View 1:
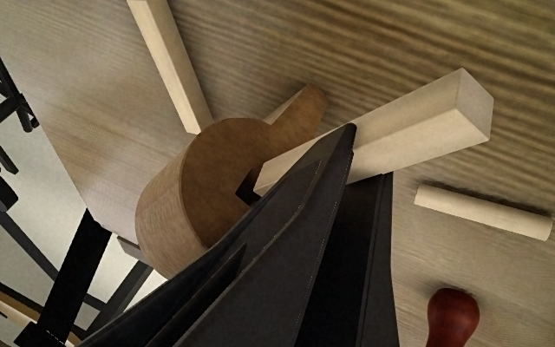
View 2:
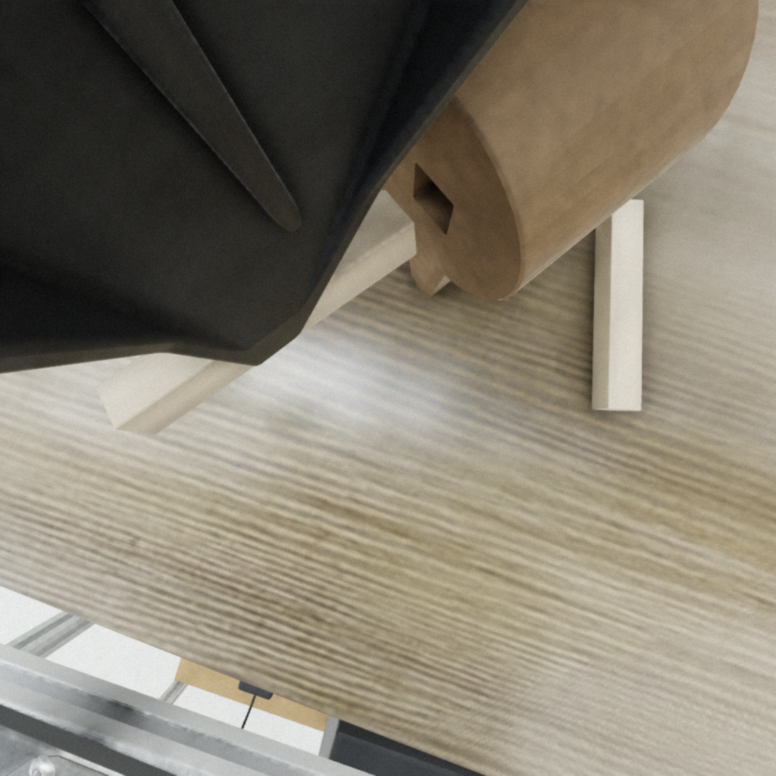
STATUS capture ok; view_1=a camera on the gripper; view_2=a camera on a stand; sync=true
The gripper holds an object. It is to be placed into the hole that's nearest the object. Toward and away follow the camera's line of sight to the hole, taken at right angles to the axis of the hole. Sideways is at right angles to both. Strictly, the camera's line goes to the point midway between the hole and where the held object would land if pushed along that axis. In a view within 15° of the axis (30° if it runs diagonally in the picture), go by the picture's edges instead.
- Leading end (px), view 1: (271, 185)
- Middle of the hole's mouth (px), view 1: (257, 191)
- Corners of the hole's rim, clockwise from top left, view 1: (252, 166), (278, 189), (262, 216), (234, 193)
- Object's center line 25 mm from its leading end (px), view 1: (324, 163)
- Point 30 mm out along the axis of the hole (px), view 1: (312, 161)
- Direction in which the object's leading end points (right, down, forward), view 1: [-0.56, 0.24, 0.79]
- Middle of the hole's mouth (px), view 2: (431, 201)
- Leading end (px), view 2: (401, 223)
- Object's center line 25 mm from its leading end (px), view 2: (302, 291)
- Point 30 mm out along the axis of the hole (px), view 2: (318, 292)
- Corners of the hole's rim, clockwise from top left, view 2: (415, 161), (454, 205), (446, 235), (413, 197)
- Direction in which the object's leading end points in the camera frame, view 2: [0.82, -0.58, 0.03]
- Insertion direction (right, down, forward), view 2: [0.78, -0.63, 0.02]
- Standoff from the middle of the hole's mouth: 0.8 cm
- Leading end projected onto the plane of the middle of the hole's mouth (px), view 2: (430, 200)
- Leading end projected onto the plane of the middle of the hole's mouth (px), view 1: (259, 191)
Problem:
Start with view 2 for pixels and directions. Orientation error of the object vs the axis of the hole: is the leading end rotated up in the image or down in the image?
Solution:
Down
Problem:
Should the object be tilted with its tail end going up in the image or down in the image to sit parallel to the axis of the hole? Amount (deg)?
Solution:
4° down
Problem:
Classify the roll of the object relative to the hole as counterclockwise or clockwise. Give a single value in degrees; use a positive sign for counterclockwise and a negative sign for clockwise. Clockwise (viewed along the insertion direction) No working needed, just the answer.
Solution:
11
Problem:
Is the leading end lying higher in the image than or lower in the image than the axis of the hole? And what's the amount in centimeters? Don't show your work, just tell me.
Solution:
0.0 cm
